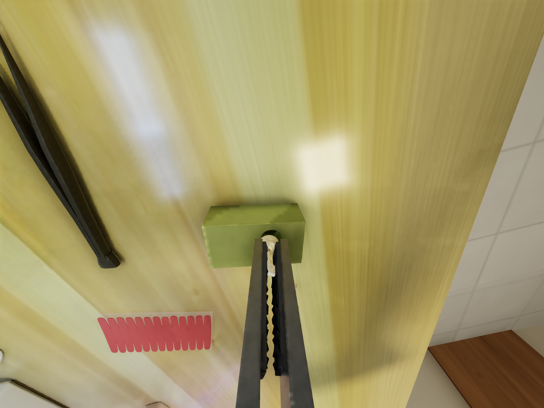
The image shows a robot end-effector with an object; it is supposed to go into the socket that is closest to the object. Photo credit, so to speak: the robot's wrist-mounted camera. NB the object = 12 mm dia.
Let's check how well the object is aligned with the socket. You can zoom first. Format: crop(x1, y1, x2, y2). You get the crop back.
crop(220, 210, 320, 310)
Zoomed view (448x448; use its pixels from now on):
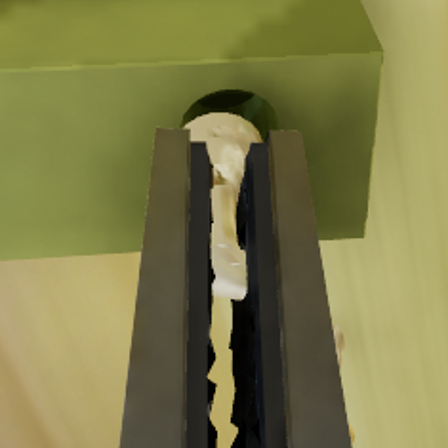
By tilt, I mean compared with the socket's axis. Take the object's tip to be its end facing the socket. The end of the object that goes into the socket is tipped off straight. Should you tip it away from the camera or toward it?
toward
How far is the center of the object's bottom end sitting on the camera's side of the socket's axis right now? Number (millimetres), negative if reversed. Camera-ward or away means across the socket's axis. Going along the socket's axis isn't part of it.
+0.4
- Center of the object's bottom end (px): (218, 149)
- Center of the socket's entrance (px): (229, 130)
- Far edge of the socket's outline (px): (233, 169)
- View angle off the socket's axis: 38°
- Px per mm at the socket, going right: 7.2
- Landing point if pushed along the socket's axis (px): (216, 130)
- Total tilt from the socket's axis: 2°
